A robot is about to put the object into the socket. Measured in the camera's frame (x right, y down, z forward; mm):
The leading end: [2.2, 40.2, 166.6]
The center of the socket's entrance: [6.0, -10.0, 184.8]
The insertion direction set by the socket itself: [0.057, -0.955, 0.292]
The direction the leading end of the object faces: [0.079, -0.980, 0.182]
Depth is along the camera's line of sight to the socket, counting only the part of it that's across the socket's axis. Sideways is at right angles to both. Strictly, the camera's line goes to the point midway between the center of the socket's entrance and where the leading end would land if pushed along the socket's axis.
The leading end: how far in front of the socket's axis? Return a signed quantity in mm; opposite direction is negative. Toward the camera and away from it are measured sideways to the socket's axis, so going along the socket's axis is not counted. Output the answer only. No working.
2.7
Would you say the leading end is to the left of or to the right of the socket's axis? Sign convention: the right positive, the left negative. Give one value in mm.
-0.8
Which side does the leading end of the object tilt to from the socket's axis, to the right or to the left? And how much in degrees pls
1 degree right
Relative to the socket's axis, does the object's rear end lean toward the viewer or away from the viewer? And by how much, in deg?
6 degrees away
